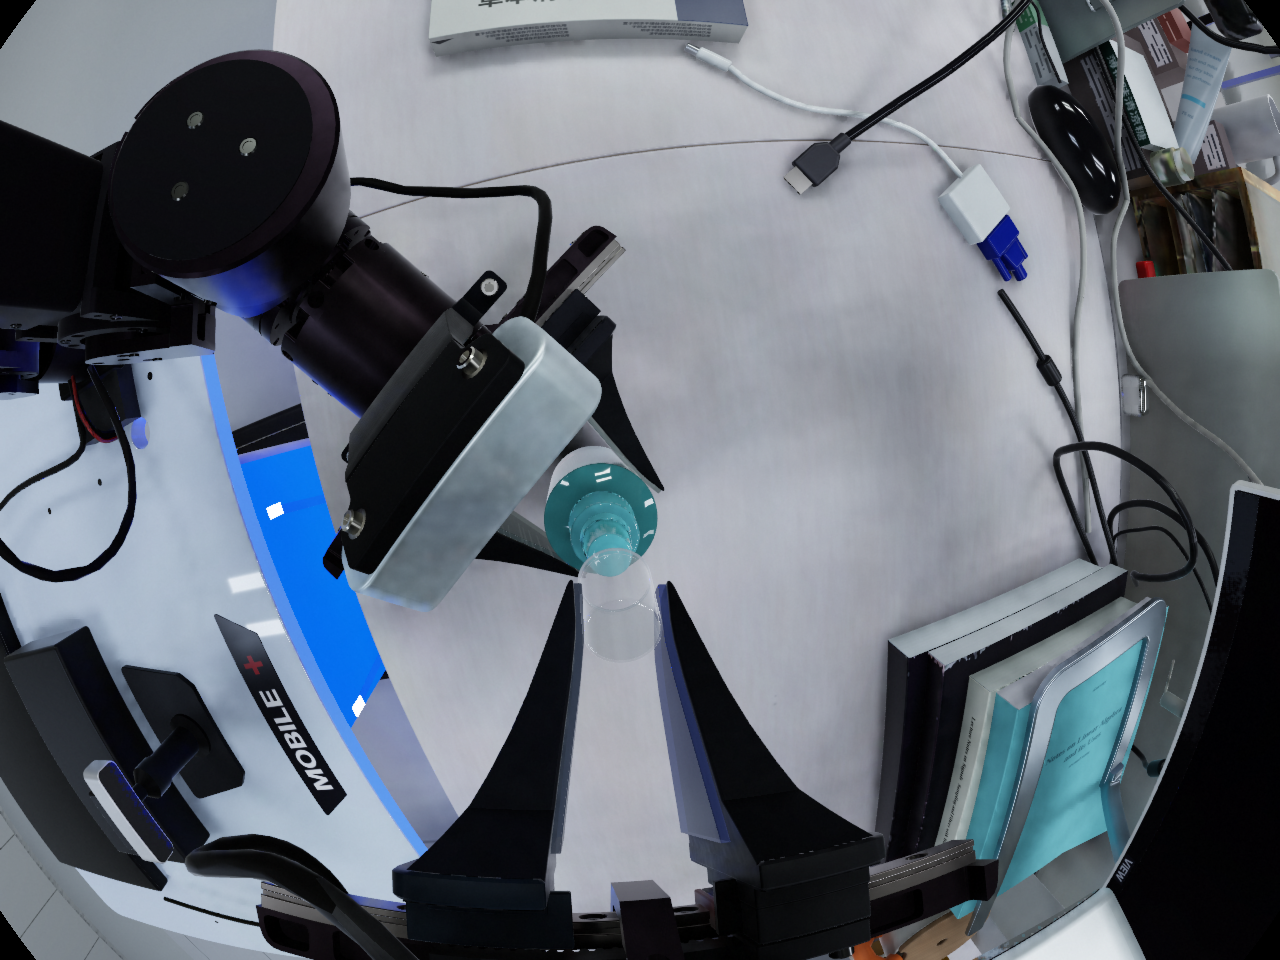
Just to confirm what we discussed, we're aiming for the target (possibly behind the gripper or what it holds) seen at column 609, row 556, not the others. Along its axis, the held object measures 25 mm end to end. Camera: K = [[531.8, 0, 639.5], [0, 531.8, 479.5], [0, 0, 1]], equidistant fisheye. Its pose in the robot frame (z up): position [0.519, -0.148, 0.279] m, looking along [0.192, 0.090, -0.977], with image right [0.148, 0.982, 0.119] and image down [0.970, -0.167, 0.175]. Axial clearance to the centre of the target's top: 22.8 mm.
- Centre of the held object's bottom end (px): (614, 580)
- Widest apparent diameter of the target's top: 45 px
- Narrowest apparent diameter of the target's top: 43 px
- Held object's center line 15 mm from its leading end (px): (619, 610)
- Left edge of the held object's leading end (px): (578, 587)
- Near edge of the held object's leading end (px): (607, 548)
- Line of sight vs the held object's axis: 30°
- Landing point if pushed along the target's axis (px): (609, 555)
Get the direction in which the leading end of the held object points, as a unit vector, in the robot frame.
[-0.16, 0.02, -0.99]
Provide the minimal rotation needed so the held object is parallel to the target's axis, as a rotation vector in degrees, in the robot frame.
[-1, -9, 0]
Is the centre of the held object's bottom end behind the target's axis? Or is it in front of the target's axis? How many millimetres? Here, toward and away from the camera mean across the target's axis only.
0 mm
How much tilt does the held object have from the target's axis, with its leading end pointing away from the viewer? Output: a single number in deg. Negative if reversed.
-9
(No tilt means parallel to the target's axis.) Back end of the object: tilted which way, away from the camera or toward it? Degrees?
Away from the camera, 9°
